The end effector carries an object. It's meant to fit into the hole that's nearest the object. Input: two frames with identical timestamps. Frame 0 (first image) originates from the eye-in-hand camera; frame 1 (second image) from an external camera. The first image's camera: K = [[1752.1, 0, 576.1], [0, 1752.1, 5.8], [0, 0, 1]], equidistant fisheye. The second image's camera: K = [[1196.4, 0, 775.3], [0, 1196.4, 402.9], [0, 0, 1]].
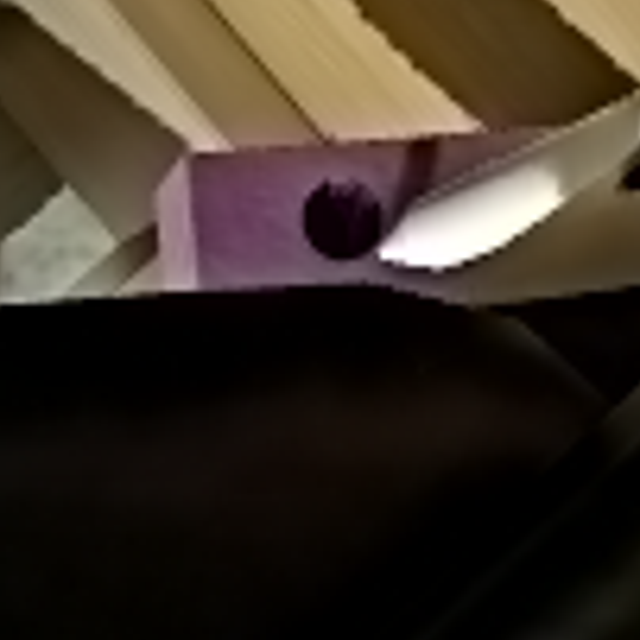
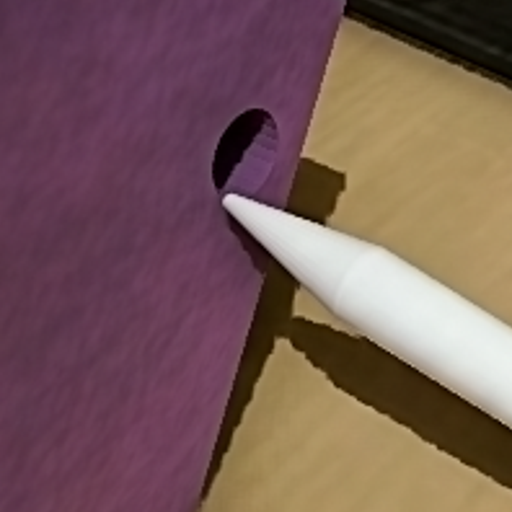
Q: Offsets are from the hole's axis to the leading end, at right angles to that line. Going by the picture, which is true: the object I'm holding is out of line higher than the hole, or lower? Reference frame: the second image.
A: lower

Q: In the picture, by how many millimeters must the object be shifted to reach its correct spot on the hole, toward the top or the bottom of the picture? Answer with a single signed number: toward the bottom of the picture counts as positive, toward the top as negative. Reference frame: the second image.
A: -5.1 mm

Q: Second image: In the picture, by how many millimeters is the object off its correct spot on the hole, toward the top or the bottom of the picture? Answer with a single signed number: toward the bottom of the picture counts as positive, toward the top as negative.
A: +5.1 mm

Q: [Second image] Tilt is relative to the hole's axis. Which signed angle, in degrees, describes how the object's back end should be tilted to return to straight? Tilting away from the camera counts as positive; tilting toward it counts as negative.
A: -5°

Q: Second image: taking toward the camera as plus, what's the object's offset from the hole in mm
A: +4.0 mm

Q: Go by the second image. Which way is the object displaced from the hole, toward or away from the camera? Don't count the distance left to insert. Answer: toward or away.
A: toward

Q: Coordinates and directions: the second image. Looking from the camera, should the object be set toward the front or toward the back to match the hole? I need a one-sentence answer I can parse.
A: It should be set toward the back.

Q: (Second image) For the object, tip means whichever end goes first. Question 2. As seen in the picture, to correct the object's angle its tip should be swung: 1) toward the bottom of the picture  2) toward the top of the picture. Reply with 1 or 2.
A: 1
